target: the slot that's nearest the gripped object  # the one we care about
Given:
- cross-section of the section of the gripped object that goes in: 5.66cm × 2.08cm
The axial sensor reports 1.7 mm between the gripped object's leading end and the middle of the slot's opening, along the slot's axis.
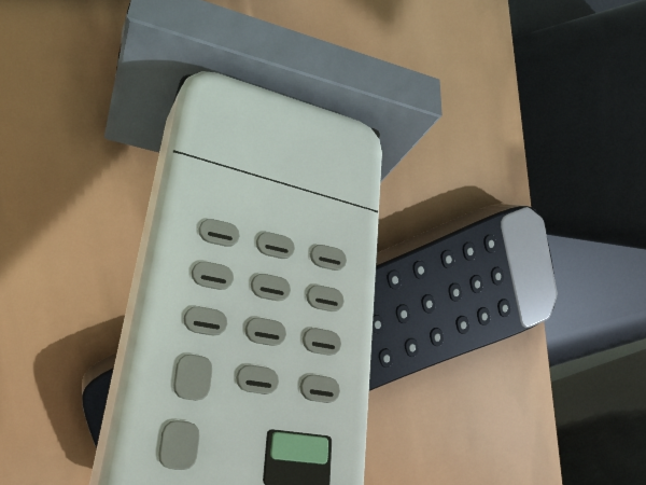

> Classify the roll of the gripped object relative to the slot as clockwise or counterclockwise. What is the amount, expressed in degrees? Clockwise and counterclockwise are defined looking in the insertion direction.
Clockwise, 3°

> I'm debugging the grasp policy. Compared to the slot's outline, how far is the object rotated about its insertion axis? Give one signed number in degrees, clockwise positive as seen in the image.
3°

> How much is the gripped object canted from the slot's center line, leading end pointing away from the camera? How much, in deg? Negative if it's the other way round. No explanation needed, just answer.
-6

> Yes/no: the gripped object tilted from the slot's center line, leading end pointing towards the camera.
Yes

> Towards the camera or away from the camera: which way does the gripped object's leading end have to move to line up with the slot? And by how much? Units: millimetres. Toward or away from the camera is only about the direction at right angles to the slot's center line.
Away, 8.6 mm

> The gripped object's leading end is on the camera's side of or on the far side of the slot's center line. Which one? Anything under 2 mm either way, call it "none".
Camera's side

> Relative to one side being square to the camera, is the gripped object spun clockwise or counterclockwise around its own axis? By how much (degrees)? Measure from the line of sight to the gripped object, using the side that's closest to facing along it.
Clockwise, 17°

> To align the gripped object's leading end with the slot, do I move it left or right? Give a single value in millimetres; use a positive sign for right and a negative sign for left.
-0.5
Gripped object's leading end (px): (278, 112)
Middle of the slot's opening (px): (275, 126)
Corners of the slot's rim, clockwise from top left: (182, 71), (384, 131), (351, 172), (166, 122)
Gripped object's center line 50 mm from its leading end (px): (256, 284)
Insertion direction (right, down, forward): [0.05, -0.87, 0.49]
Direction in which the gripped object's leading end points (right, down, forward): [0.09, -0.91, 0.41]
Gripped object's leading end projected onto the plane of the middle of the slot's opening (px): (278, 107)
